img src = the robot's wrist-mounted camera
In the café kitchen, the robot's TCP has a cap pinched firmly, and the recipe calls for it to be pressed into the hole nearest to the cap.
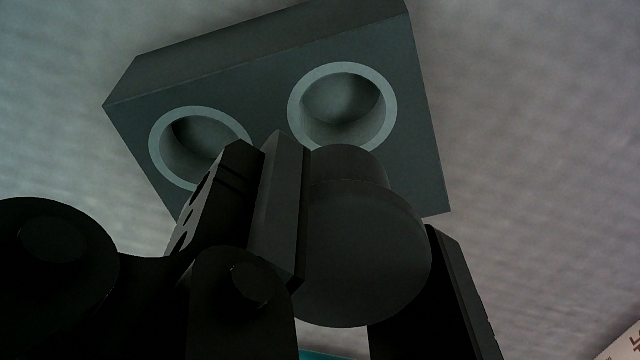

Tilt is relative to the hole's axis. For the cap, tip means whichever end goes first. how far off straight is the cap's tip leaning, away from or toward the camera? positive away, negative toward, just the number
+5°
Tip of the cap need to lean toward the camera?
Yes
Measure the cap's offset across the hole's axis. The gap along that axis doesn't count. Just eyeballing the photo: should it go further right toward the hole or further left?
It should go further right.
